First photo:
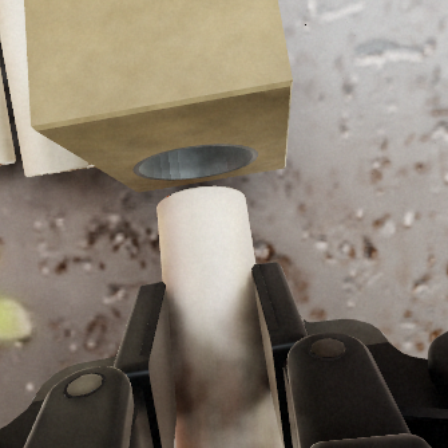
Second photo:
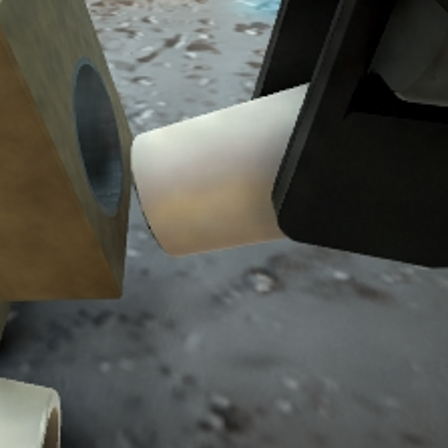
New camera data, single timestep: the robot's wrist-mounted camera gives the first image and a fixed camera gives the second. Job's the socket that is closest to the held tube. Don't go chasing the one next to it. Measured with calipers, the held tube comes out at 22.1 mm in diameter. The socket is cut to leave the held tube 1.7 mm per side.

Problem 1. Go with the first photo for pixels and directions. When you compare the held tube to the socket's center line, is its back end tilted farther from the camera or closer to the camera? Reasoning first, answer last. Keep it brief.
If it were straight, the held tube would be seen about 80° from end-on
It's seen about 70° from end-on
Its back end leans 80 - 70 = 10° closer to the camera, so its leading end points farther from the camera
=> Closer
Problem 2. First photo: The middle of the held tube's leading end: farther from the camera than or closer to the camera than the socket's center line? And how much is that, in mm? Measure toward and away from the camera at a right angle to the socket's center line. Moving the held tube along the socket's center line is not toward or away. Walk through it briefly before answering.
The first photo: leading end at (201, 202), socket at (196, 164)
The second photo: leading end at (156, 194), socket at (100, 135)
Let g be the gap along the axis, d the offset away from the first photo's camera, and s the offset to the right in the first photo
s ≈ -0.1 mm
In the first photo it looks 9.6 mm out along the axis: 0.97 g + 0.26 d = 9.6
In the second photo it looks 11.9 mm across the axis (down is positive): 0.87 d - 0.49 s = 11.9
Solving: g = 6.2 mm, d = 13.6 mm
=> Farther, 13.6 mm
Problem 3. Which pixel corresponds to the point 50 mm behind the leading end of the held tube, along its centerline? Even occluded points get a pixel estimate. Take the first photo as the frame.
(227, 425)
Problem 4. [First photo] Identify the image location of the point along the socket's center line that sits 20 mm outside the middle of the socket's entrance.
(208, 253)
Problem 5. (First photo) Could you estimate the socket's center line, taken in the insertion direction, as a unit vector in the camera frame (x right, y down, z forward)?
[-0.14, -0.97, 0.22]
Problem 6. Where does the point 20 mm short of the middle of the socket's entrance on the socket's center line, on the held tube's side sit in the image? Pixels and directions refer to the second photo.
(224, 115)
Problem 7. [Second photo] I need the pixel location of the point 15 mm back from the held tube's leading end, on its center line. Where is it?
(245, 173)
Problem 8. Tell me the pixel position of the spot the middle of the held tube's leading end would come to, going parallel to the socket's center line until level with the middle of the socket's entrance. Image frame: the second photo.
(121, 198)
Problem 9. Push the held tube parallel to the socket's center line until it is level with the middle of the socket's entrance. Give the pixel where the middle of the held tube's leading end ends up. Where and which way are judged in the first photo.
(198, 178)
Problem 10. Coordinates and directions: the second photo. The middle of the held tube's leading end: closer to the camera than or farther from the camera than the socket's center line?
Farther
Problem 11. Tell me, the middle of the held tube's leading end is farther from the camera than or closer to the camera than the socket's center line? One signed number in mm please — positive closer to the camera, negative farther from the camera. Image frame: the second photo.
-7.3
